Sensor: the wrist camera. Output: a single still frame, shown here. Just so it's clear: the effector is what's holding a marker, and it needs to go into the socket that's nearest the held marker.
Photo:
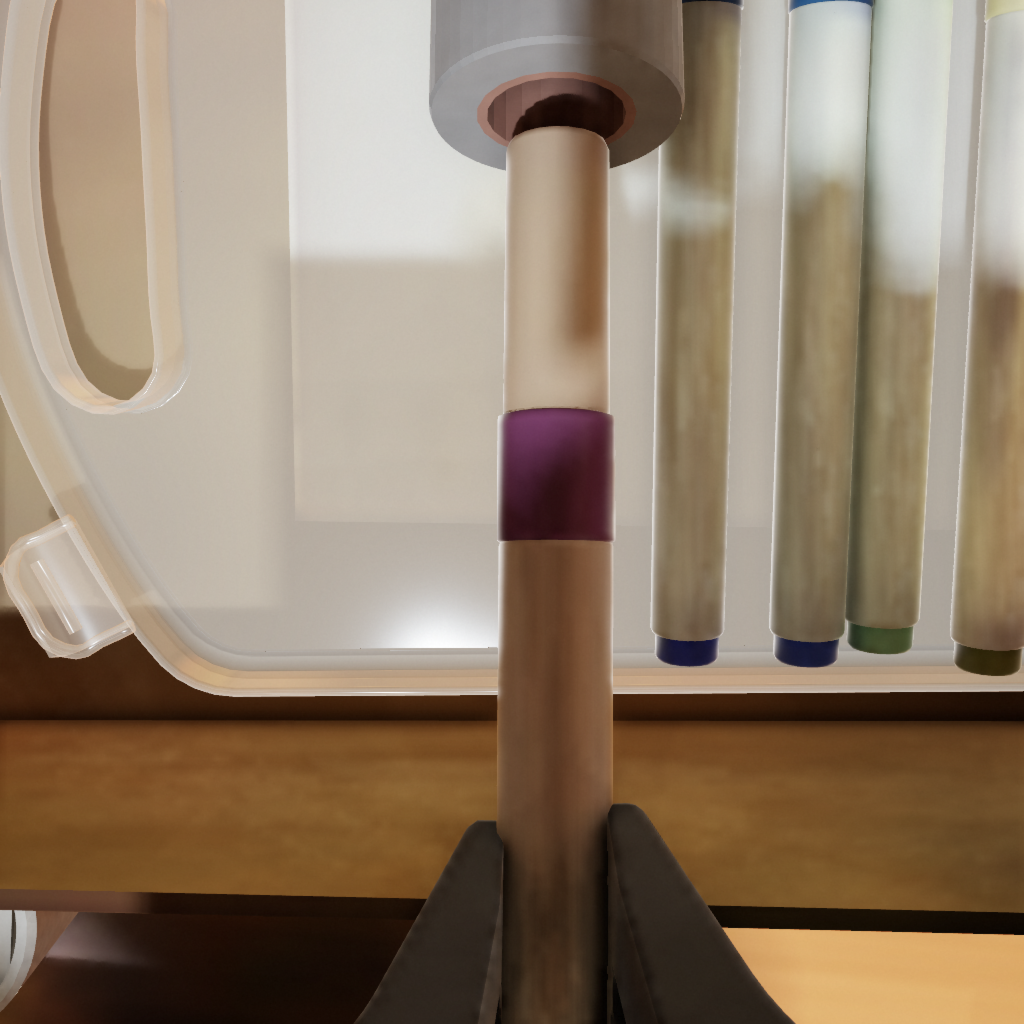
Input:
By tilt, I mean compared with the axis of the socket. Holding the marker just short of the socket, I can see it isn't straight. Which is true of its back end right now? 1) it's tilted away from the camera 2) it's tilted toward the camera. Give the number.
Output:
1
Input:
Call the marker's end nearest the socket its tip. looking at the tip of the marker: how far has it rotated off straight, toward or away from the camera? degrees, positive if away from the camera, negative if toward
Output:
-7°
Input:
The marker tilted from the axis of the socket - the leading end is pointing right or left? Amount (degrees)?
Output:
0°
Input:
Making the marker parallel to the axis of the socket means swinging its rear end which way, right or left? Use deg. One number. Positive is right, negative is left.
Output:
0
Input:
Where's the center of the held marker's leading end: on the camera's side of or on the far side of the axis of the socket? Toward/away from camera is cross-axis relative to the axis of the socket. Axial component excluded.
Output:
camera's side
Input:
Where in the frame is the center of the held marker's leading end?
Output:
(557, 142)
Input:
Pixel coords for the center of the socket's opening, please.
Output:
(556, 116)
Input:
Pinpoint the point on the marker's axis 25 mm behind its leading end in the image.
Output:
(556, 403)
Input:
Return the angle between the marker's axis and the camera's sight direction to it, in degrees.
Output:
68
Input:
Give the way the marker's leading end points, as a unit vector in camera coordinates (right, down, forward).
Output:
[0.01, -1.00, 0.08]
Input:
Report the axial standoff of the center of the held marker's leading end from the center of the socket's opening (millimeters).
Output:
3.1
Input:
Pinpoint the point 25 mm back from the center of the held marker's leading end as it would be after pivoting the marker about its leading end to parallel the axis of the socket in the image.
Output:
(558, 395)
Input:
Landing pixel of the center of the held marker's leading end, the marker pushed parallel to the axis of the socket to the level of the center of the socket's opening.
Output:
(557, 112)
